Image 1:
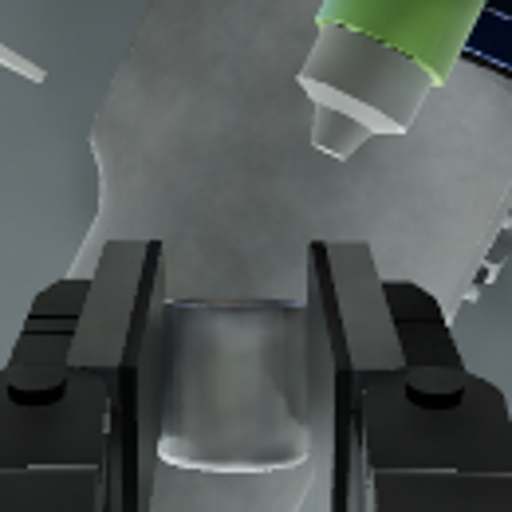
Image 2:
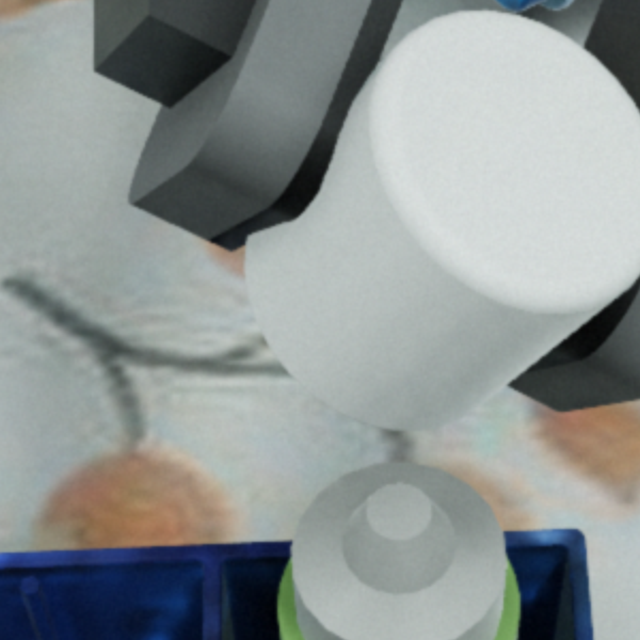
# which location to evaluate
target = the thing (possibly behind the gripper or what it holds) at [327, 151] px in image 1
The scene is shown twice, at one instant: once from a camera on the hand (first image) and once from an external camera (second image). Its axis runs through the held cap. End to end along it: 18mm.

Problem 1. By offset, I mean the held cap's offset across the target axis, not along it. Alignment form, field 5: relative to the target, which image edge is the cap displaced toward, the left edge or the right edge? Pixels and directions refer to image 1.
Left edge
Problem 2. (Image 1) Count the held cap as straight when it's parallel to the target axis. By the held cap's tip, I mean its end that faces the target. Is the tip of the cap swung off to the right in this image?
No.
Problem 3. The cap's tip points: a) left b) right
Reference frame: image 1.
a
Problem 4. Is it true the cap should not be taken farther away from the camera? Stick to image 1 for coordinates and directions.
No
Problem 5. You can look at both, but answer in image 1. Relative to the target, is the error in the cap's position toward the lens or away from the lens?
Toward the lens
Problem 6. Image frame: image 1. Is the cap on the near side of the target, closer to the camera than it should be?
Yes
